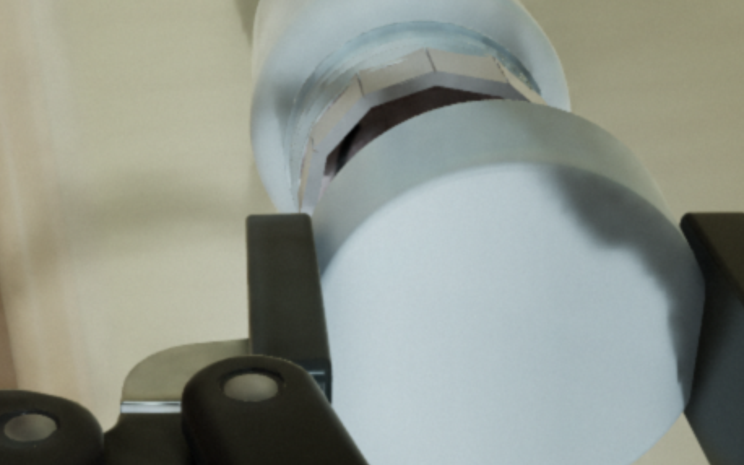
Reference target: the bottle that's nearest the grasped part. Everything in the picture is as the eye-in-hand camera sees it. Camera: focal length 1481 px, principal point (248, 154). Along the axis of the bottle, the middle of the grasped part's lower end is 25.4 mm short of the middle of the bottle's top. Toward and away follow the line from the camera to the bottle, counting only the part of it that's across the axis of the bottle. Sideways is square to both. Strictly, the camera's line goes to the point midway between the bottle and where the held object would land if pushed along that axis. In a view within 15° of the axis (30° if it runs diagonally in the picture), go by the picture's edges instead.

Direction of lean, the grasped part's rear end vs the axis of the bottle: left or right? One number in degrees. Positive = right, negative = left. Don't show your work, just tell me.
-2.4

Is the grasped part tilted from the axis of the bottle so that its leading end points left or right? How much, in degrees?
right, 2.4°

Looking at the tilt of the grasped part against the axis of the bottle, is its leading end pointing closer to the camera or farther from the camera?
closer

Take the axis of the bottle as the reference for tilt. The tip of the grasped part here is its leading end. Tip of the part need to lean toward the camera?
No

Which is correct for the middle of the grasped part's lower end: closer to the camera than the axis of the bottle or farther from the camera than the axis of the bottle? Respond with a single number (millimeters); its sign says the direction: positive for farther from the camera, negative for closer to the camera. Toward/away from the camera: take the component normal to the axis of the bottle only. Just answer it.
-0.6
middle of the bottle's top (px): (442, 206)
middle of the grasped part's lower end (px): (486, 270)
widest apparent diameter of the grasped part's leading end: 377 px
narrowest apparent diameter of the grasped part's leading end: 323 px
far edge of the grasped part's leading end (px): (538, 416)
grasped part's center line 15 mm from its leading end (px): (505, 338)
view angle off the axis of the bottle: 21.6°
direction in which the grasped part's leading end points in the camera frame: [0.01, -0.42, 0.91]
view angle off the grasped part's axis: 30.4°
